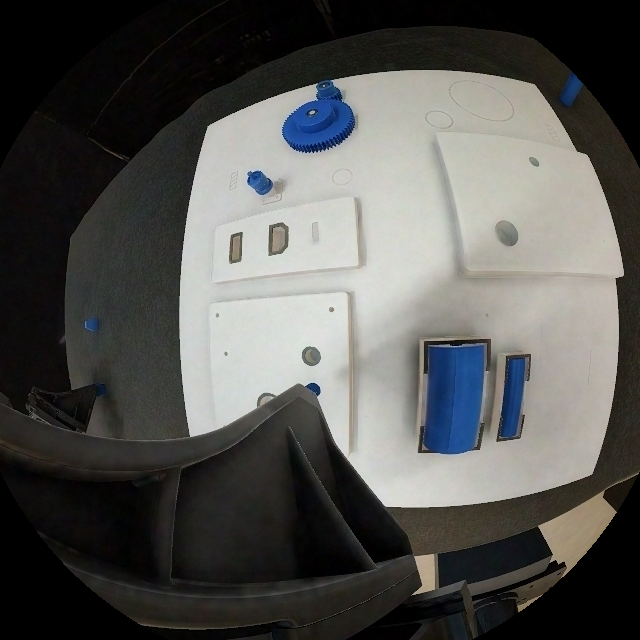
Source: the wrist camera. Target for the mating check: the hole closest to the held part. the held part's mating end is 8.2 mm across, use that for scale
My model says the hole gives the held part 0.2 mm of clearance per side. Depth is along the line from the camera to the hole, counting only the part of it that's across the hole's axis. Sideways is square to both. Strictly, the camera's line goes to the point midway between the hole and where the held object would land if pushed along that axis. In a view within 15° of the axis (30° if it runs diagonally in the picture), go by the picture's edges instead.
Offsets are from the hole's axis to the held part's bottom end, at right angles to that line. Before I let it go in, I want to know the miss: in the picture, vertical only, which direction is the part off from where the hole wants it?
Down
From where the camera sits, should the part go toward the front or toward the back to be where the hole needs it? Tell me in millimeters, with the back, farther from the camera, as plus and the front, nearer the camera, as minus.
+1 mm
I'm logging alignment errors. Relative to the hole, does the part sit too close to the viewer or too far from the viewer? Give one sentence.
It sits too close to the viewer.
